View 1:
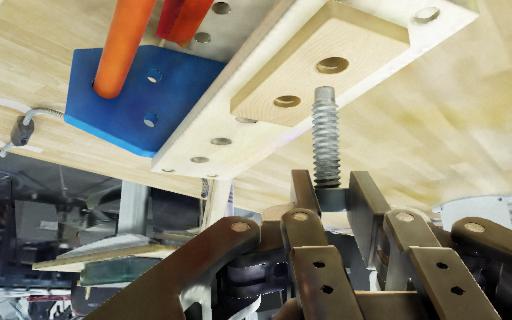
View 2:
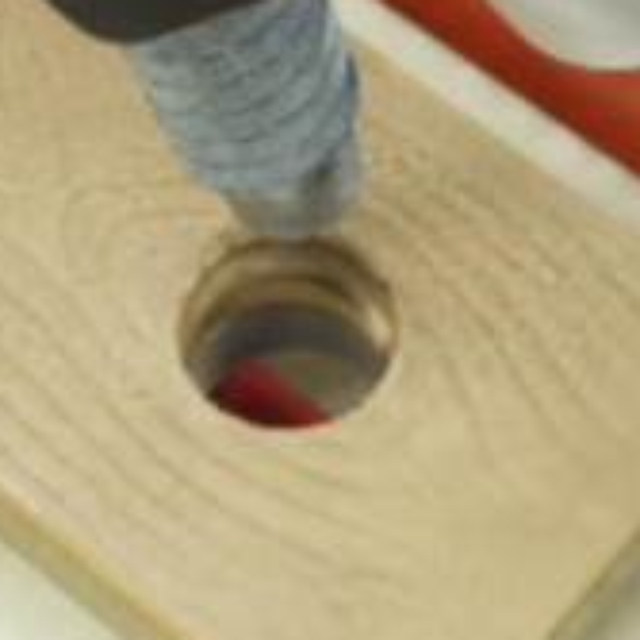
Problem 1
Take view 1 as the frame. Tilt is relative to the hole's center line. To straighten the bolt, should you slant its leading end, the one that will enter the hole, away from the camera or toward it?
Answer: away

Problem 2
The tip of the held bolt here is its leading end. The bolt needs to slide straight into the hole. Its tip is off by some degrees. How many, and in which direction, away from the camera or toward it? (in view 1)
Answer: 15 degrees, toward the camera.

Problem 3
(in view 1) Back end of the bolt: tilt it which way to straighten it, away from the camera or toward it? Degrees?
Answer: Toward the camera, 15°

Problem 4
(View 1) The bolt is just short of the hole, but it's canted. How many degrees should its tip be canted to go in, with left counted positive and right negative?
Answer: +3°

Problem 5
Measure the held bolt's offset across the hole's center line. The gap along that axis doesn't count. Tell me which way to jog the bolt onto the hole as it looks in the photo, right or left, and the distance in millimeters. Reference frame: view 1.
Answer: Right, 4 millimeters

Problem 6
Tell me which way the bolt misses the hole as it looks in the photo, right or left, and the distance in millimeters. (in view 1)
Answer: Left, 4 millimeters
